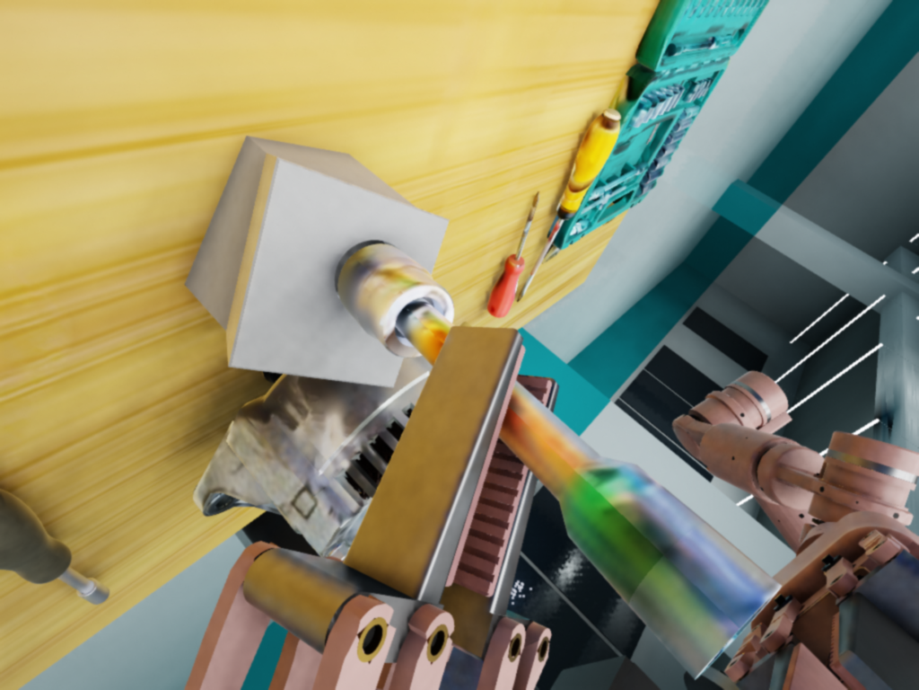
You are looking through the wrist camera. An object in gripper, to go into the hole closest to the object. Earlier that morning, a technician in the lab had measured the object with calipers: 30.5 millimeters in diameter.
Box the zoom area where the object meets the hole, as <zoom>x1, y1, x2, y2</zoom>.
<zoom>240, 140, 550, 450</zoom>
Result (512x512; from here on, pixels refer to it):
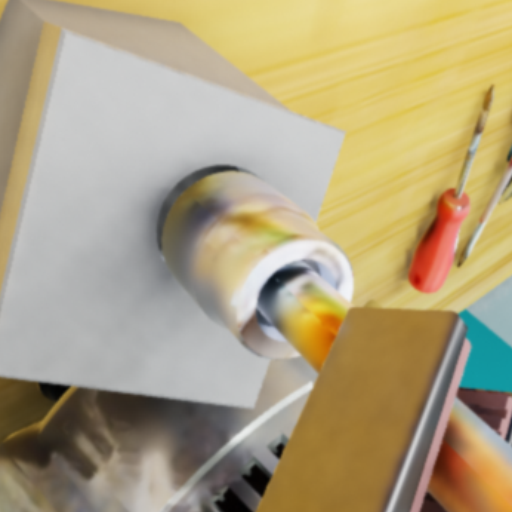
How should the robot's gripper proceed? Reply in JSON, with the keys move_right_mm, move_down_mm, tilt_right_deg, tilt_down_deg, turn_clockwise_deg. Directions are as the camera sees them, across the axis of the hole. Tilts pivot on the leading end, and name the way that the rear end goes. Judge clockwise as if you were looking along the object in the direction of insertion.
{"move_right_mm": 1.9, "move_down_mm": 1.7, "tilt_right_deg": -6, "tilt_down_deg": -7, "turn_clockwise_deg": 0}
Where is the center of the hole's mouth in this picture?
[222, 230]
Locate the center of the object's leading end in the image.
[224, 234]
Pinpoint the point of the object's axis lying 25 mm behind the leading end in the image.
[272, 278]
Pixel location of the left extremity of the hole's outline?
[156, 238]
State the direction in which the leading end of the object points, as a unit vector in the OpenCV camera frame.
[-0.53, -0.47, 0.71]
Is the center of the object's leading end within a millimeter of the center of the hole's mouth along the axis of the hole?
No
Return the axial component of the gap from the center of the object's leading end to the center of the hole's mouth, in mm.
8.9
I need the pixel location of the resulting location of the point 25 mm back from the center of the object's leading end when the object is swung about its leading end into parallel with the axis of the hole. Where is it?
[259, 266]
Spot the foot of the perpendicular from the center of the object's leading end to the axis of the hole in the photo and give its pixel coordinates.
[233, 240]
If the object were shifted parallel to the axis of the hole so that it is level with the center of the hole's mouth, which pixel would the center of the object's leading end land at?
[213, 224]
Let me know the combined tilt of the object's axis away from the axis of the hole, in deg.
10
